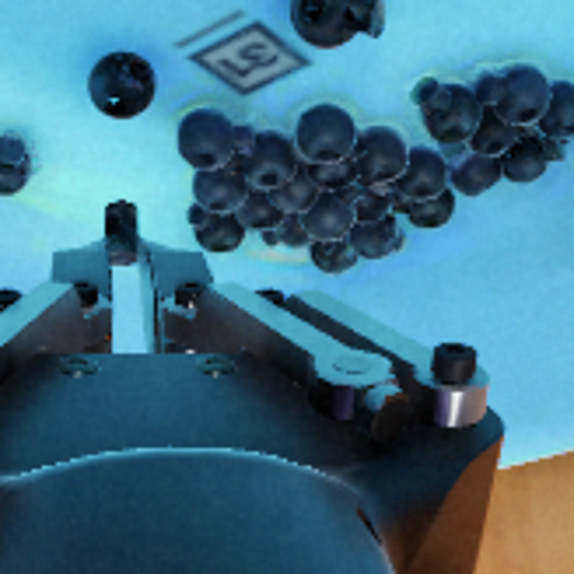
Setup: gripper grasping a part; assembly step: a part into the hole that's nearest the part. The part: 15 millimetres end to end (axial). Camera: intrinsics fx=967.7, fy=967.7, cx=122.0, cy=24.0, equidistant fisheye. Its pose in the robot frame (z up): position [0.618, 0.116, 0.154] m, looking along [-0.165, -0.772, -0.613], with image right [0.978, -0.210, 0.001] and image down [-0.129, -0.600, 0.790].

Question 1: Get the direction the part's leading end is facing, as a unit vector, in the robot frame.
[-0.01, 0.02, -1.00]
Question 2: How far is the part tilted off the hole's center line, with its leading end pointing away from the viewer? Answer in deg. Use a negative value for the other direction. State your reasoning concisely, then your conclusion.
If it were straight, the part would be seen about 63° from end-on
It's seen about 63° from end-on
Its rear end leans 63 - 63 = 0°
So: 0
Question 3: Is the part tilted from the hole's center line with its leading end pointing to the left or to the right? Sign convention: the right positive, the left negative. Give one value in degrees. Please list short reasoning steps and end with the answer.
Leading end at [121, 201]
10 mm back along its center line: [121, 238]
If it were straight, that would be at [121, 238]
The difference has a component of 0.6 px to the right
At about 4.2 px/mm, that's 0.6 / 4.2 = 0.1 mm
Its rear end leans asin(0.1 / 10) = 1° that way, so its leading end points to the left
So: -1
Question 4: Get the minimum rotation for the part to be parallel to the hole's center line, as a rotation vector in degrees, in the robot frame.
[-1, -1, 0]
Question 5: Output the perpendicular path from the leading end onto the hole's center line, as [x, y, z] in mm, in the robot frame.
[0.6, 1.6, 0.0]
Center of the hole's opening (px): [122, 107]
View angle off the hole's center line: 57 degrees
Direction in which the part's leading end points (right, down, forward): [-0.02, -0.80, 0.60]
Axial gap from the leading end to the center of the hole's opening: 26.0 mm
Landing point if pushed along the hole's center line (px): [121, 111]
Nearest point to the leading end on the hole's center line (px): [122, 197]
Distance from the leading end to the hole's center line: 1.7 mm
